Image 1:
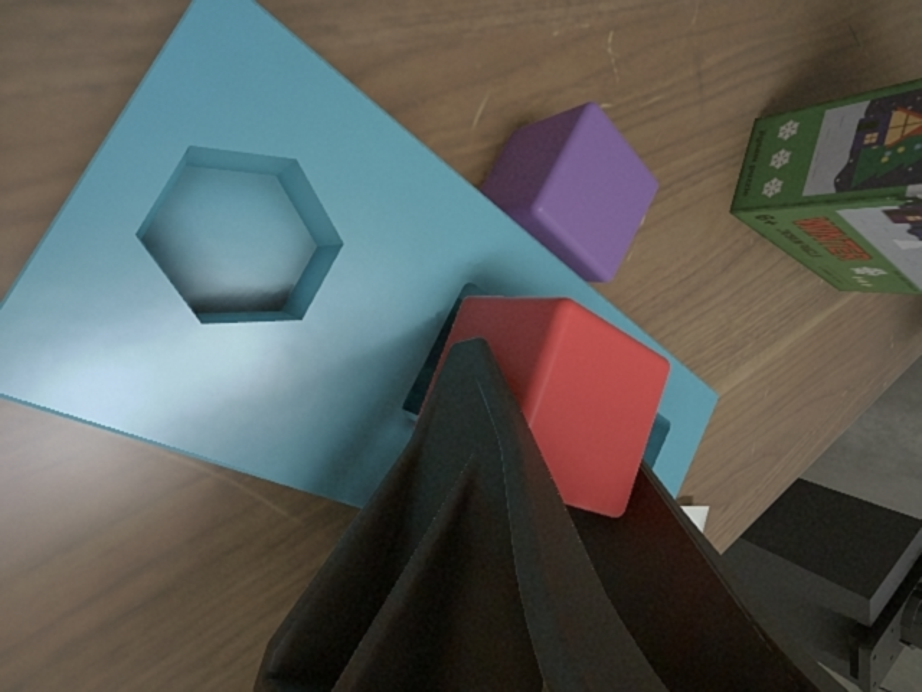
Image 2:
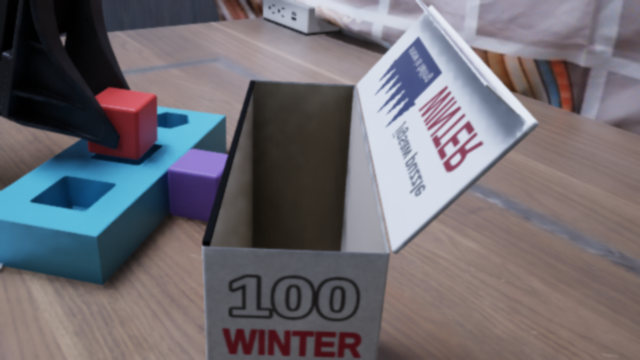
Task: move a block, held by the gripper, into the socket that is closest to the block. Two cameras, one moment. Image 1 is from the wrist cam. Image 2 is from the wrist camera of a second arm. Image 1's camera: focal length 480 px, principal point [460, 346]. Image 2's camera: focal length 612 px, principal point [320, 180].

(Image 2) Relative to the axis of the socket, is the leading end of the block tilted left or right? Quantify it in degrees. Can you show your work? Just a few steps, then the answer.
Leading end at [124, 147]
30 mm back along its center line: [122, 111]
If it were straight, that would be at [120, 111]
The difference has a component of 2.1 px right
At about 1.35 px/mm, that's 2.1 / 1.35 = 1.6 mm
Its rear end leans asin(1.6 / 30) = 3° that way, so its leading end points left
So: 3° left
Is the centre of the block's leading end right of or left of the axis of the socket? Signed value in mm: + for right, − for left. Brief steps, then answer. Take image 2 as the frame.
Leading end at [124, 147], socket at [127, 151]
Gap along the axis ≈ 3.8 mm
Pushed straight in, it lands at [124, 151]
Its miss has a component of 3.0 px left
Scale that way ≈ 1.31 px/mm
Offset = 3.0 / 1.31 = 2.3 mm
So: -2.3
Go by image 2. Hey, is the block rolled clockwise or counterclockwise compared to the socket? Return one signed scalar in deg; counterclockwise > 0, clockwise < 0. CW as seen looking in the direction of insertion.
+5
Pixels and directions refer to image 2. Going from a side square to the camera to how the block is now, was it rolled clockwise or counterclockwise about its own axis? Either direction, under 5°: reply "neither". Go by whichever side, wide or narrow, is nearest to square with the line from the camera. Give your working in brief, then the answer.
Across its leading end, its midline runs from [99, 143] to [148, 150]
Square to the camera, that would run from [96, 147] to [150, 146]
So it's rolled about 25° clockwise
So: Clockwise
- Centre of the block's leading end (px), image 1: [491, 385]
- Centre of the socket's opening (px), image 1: [486, 375]
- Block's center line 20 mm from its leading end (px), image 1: [536, 398]
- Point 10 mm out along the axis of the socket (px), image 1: [506, 382]
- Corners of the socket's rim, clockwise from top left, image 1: [467, 278], [559, 343], [504, 461], [398, 413]
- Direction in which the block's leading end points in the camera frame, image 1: [-0.53, -0.10, 0.84]
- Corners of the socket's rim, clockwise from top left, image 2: [89, 158], [117, 138], [163, 145], [139, 165]
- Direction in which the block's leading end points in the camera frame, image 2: [-0.11, 0.89, 0.45]
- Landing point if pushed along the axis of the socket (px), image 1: [484, 383]
